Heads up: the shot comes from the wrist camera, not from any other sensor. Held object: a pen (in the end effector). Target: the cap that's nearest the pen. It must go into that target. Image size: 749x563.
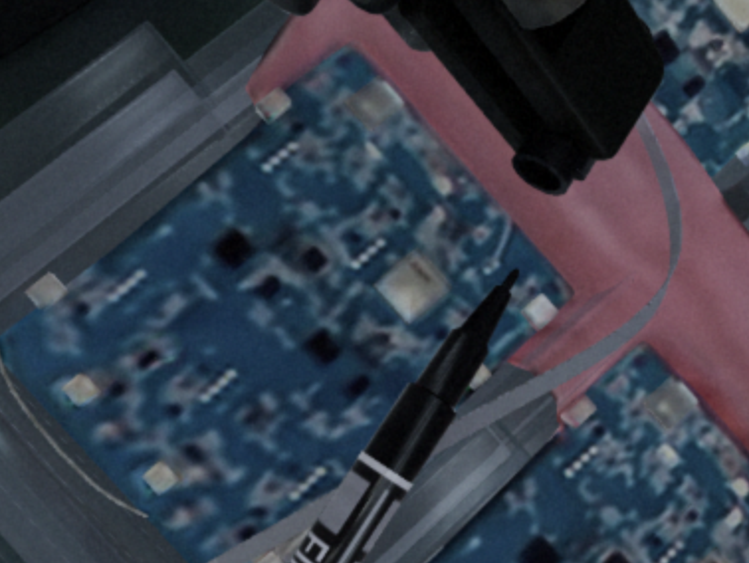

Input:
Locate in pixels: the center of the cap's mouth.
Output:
(539, 174)
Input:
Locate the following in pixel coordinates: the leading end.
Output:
(517, 269)
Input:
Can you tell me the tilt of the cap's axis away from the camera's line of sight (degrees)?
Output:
65
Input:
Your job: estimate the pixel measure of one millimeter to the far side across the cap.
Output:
2.6
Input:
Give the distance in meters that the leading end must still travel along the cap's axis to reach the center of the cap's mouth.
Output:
0.0156 m
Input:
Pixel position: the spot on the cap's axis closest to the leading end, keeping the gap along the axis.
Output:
(491, 248)
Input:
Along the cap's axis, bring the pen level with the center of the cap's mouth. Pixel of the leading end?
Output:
(564, 196)
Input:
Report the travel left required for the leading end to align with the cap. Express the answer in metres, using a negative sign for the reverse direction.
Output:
0.0057
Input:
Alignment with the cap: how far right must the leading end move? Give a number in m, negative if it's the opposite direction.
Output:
-0.0057
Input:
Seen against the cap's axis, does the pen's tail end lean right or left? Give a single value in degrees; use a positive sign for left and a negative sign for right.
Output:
1
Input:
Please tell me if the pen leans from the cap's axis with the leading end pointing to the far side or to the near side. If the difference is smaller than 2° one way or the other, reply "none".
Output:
none
